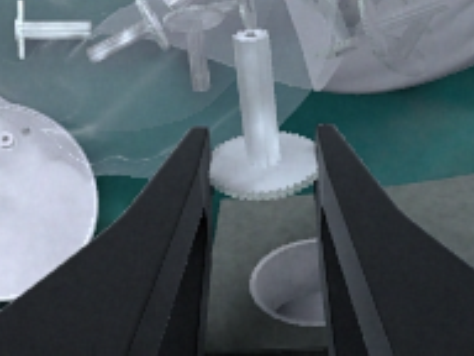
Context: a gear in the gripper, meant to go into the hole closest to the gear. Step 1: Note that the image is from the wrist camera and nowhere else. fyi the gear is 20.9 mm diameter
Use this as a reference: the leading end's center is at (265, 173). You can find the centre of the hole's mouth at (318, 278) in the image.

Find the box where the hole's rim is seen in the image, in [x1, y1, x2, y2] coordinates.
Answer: [255, 241, 381, 321]

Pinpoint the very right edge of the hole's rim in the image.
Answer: (380, 271)

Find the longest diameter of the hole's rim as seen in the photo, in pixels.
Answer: 126

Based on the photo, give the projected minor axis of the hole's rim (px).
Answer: 80

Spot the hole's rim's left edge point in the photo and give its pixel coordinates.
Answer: (255, 284)

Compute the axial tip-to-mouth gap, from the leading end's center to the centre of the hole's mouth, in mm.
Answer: 28.2

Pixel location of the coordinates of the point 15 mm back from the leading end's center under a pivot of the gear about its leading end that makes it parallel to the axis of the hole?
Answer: (257, 100)

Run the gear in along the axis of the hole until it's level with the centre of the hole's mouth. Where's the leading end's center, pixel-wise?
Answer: (277, 283)

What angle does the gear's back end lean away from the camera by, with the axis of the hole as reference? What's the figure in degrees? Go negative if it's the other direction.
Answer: -1

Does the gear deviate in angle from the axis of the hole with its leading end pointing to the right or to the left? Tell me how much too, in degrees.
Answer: 0 degrees

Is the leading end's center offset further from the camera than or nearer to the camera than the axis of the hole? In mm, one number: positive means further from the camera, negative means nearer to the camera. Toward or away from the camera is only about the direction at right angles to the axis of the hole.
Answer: -0.4

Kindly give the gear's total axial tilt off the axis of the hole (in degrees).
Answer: 1
